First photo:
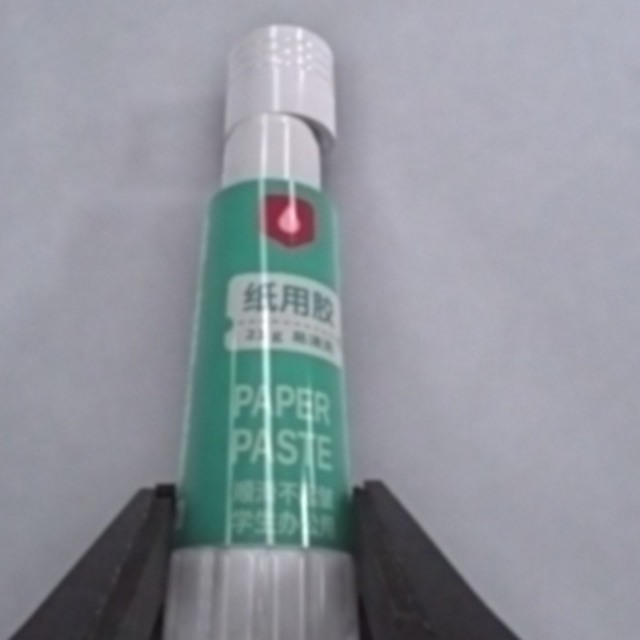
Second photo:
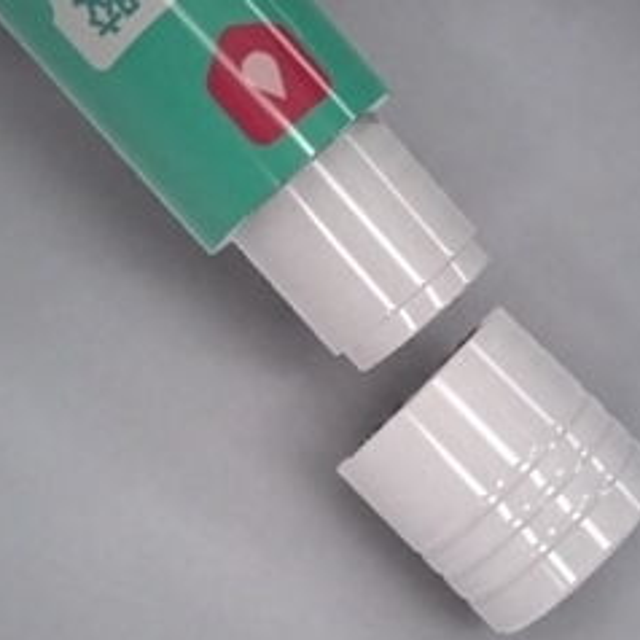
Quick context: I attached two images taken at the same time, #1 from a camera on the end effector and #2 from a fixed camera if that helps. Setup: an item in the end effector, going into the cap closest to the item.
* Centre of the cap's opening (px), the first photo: (279, 145)
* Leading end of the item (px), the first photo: (272, 141)
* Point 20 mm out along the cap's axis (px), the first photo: (278, 224)
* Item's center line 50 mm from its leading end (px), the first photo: (266, 375)
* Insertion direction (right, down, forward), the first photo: [0.01, -0.87, 0.50]
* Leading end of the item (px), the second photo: (425, 315)
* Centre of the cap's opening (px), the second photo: (417, 387)
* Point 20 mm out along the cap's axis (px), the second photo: (287, 258)
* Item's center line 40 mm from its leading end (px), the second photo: (163, 18)
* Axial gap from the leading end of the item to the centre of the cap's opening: 4.9 mm
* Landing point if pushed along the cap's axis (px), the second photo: (458, 348)
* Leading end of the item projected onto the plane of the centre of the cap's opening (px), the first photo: (272, 121)

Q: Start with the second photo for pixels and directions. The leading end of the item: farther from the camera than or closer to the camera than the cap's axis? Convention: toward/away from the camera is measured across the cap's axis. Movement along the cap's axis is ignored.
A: Closer

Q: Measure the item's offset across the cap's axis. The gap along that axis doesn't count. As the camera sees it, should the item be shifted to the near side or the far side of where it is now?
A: the far side

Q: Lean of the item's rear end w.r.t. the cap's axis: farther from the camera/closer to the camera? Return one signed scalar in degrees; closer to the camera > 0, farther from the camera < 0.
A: 6

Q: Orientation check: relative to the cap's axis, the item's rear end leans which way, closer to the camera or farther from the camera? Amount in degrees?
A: Closer, 6°

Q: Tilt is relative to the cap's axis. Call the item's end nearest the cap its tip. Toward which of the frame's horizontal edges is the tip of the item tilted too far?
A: Toward the bottom edge

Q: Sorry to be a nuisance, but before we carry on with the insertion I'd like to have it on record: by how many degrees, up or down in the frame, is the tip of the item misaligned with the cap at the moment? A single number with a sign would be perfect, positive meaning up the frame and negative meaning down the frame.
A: -4°
